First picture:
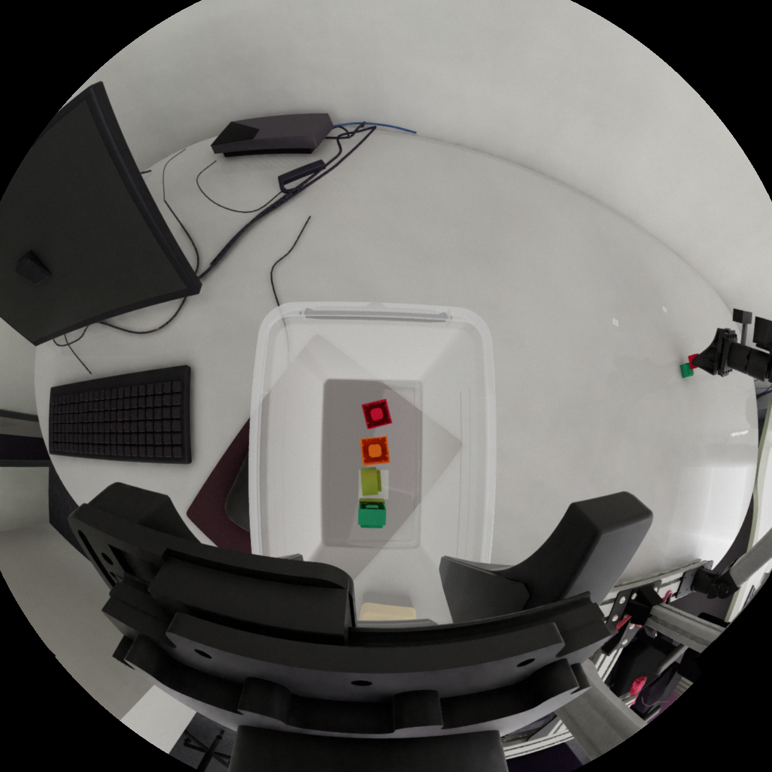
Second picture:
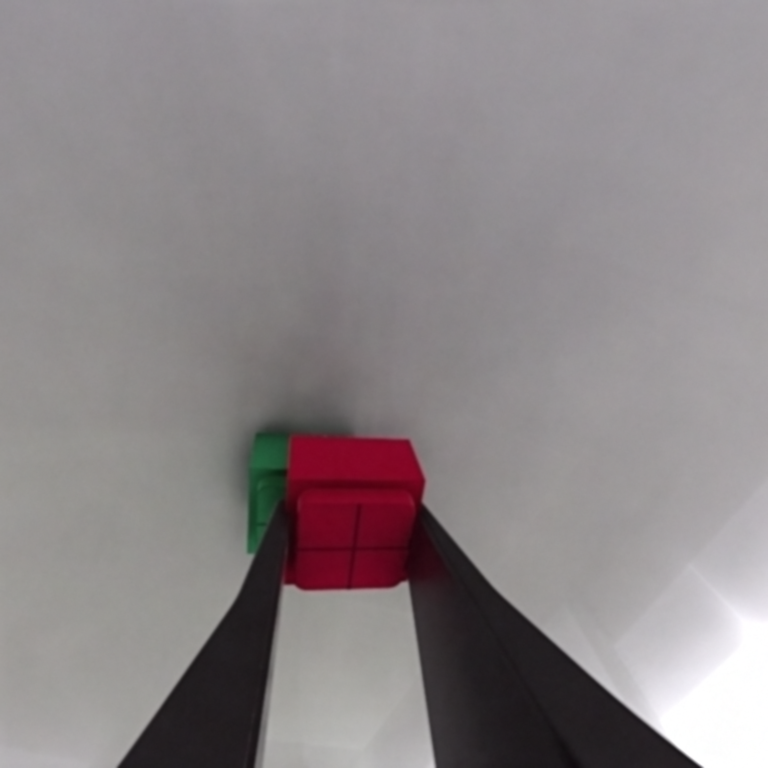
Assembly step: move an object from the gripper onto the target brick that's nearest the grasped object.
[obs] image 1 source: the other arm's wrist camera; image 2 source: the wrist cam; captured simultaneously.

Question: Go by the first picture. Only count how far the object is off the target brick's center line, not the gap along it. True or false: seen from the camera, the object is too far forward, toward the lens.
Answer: False

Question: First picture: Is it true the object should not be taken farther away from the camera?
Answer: Yes

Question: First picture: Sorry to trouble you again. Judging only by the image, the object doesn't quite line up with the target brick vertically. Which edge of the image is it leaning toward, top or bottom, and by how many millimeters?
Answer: Top, 14.4 mm
